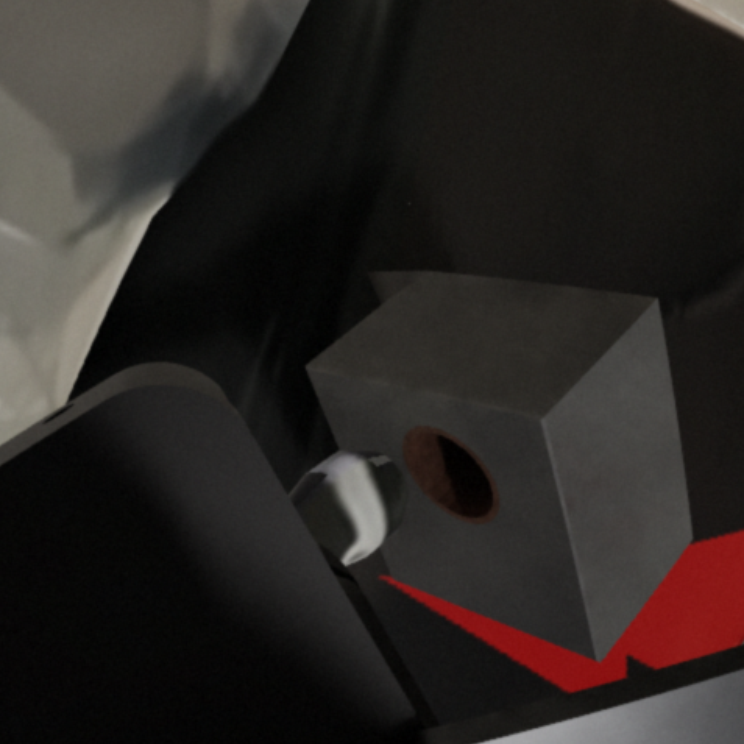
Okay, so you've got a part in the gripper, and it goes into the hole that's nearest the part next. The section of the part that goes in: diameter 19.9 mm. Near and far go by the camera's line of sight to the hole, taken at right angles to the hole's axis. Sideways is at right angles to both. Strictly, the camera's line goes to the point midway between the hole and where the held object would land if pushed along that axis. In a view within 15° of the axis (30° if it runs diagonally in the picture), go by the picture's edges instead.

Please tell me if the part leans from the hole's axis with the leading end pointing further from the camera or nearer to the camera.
further
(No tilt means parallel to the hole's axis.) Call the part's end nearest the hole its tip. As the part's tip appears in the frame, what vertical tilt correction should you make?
Tip tilted up
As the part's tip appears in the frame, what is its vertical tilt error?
Tip tilted down
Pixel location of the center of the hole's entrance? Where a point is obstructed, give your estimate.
(449, 476)
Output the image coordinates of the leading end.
(382, 479)
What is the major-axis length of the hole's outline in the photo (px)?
107
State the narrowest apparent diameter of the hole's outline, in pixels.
56
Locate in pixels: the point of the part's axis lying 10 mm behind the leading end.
(349, 505)
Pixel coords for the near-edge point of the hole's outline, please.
(471, 456)
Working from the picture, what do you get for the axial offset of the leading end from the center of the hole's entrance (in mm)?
12.5
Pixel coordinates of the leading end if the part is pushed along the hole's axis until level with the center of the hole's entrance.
(420, 443)
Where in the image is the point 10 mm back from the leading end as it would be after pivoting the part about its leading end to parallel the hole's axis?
(349, 510)
